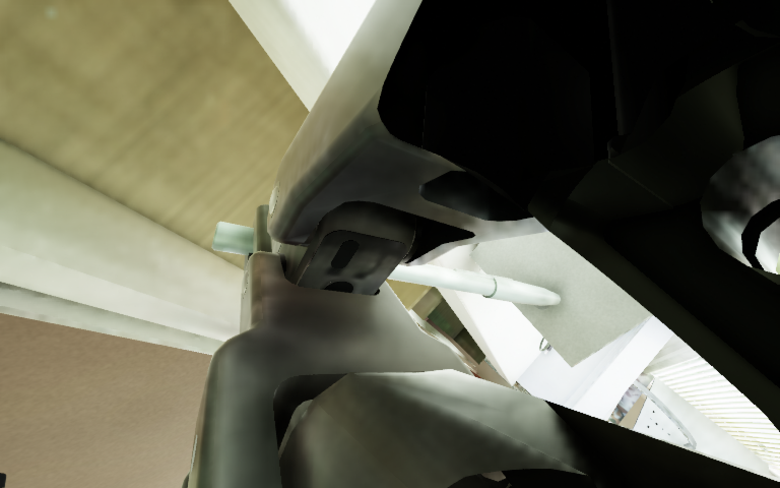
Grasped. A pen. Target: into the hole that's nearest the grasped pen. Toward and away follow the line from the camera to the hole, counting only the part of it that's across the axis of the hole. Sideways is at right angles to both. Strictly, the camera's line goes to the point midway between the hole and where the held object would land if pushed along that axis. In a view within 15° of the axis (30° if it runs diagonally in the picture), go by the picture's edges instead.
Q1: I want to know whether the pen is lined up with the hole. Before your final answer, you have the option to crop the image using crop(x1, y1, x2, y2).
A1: crop(490, 260, 600, 370)
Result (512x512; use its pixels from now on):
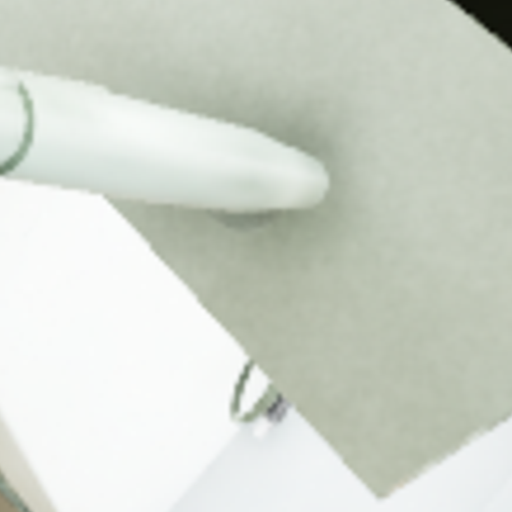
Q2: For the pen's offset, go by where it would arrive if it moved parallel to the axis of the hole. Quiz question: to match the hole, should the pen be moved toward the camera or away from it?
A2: Away from it
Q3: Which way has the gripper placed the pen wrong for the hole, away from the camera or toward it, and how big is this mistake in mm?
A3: Toward the camera, 7.1 mm.
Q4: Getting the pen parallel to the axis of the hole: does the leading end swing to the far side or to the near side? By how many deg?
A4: 7° to the far side
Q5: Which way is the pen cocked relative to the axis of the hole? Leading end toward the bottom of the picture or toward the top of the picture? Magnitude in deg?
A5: 20° down
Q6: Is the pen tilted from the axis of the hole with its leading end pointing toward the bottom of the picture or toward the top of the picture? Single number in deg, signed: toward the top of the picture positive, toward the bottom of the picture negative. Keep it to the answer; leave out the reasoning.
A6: -20
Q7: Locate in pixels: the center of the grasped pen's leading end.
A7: [302, 181]
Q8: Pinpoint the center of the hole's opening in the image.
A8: [239, 186]
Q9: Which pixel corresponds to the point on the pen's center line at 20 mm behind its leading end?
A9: [191, 160]
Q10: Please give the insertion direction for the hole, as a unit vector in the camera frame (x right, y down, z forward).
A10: [0.70, -0.02, 0.71]
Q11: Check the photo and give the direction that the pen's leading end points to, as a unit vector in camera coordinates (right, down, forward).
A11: [0.86, 0.20, 0.47]
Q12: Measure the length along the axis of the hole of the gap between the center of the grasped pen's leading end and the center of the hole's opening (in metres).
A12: 0.0019
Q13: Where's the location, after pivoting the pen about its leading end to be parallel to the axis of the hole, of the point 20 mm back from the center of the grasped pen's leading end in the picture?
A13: [244, 210]
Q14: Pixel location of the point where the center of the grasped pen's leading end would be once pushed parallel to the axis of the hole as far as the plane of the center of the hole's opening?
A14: [307, 179]
